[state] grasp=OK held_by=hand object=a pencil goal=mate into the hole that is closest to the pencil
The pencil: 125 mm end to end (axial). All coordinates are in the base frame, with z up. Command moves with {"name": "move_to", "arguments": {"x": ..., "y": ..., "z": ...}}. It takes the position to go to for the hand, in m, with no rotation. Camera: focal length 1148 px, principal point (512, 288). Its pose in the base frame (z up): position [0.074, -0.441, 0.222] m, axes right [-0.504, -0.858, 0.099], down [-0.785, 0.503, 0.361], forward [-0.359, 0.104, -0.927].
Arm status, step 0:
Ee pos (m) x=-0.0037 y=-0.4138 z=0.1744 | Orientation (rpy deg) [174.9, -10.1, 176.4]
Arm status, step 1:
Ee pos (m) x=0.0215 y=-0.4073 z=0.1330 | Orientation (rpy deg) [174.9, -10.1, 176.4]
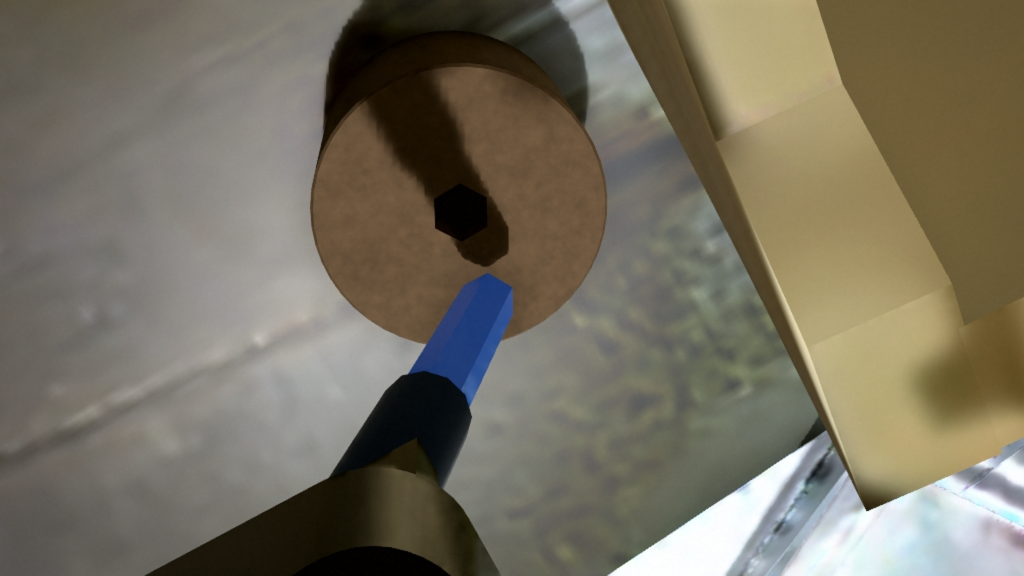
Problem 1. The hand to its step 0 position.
{"name": "move_to", "arguments": {"x": -0.0037, "y": -0.4138, "z": 0.1744}}
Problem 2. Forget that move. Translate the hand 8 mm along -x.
{"name": "move_to", "arguments": {"x": 0.0135, "y": -0.4073, "z": 0.1330}}
